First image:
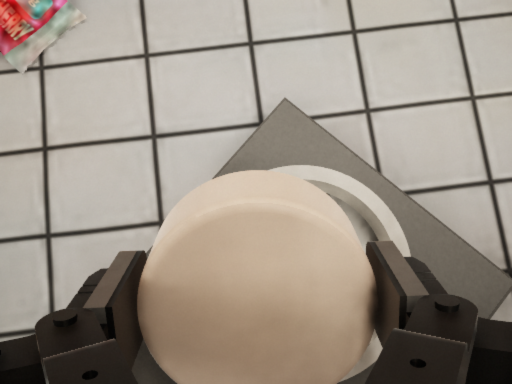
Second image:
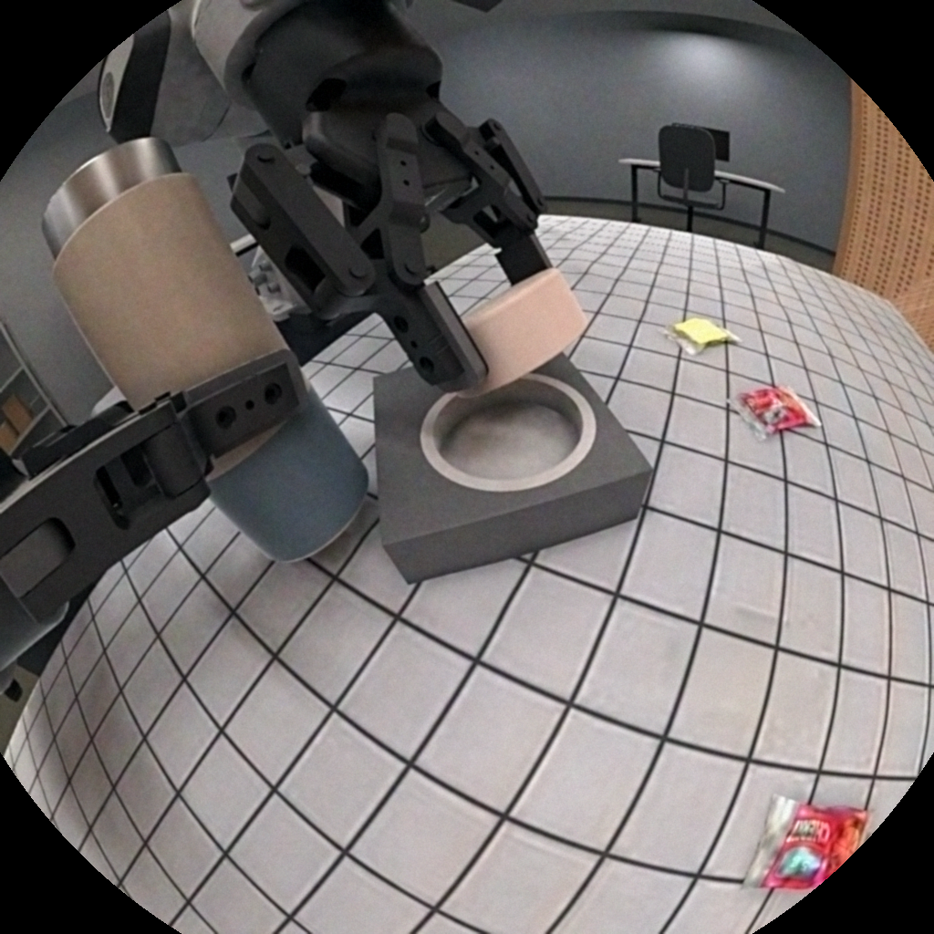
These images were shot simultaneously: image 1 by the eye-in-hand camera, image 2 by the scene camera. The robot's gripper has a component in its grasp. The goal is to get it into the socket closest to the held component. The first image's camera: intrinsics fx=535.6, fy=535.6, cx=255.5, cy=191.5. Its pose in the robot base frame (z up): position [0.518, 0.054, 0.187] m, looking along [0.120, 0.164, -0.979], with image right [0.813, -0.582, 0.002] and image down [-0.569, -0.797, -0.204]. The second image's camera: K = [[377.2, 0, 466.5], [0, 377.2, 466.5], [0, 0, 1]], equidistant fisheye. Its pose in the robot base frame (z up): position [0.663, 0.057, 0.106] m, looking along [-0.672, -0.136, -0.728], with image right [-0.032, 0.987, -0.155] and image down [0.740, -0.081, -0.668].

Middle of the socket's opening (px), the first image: (302, 271)
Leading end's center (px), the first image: (256, 269)
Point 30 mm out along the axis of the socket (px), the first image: (311, 265)
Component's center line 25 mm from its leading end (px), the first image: (257, 313)
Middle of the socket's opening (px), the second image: (507, 421)
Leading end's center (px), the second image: (521, 355)
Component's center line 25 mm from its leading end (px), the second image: (490, 305)
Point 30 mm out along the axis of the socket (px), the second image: (500, 363)
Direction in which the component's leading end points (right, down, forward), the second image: [0.54, 0.76, 0.37]
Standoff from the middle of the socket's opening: 25 mm
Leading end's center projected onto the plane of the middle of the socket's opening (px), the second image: (524, 400)
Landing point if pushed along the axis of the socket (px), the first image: (256, 273)

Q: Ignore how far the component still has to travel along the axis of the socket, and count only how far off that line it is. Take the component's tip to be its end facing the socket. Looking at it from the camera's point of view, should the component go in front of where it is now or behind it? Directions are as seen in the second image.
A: front

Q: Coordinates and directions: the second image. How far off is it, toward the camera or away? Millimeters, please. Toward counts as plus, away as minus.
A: -14 mm

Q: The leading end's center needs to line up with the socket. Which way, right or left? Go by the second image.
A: Left

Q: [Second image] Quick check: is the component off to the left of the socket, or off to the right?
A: It's off to the right.

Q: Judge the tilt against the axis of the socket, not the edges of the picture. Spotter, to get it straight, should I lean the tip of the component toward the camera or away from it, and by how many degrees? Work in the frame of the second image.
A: Away from the camera, 19°
